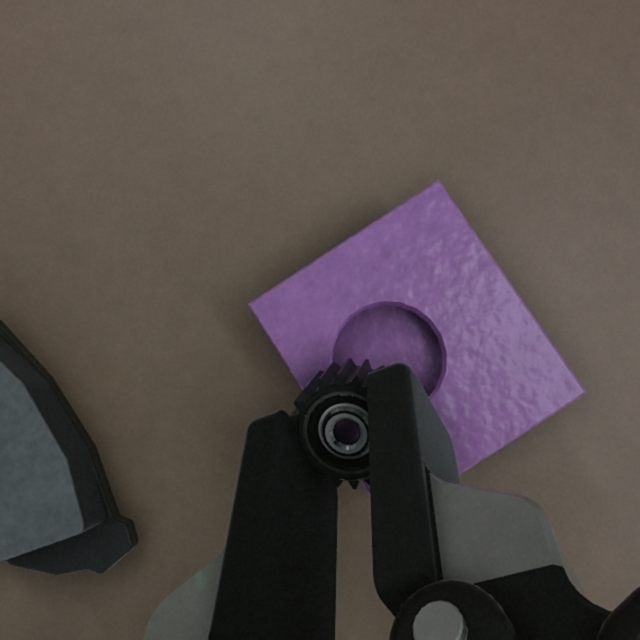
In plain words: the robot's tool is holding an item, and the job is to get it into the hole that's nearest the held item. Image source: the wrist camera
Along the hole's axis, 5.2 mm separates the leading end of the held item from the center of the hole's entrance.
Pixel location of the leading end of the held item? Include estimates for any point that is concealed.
(358, 410)

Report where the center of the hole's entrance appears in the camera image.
(388, 358)

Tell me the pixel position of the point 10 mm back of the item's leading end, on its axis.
(347, 431)

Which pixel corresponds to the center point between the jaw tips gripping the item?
(352, 430)

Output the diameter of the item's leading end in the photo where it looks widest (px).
112 px

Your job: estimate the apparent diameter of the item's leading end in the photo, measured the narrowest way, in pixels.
102 px

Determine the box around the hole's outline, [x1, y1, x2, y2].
[330, 301, 446, 417]

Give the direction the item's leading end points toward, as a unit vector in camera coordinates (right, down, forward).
[0.24, -0.21, 0.95]

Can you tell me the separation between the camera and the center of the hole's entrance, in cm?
11.8 cm

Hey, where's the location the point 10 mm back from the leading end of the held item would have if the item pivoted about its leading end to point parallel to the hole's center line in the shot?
(357, 413)

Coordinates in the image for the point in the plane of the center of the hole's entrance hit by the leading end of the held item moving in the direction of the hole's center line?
(358, 408)

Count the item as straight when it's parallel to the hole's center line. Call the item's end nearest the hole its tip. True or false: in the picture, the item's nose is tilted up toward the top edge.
True

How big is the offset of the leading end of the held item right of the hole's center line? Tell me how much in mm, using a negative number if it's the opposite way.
-5.6

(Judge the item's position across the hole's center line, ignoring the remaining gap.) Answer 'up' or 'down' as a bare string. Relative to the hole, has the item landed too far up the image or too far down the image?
down

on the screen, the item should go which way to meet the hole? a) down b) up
b

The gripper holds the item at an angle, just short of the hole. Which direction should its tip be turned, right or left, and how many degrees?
Left, 10 degrees

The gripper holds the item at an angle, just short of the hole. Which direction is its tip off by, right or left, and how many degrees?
Right, 10 degrees
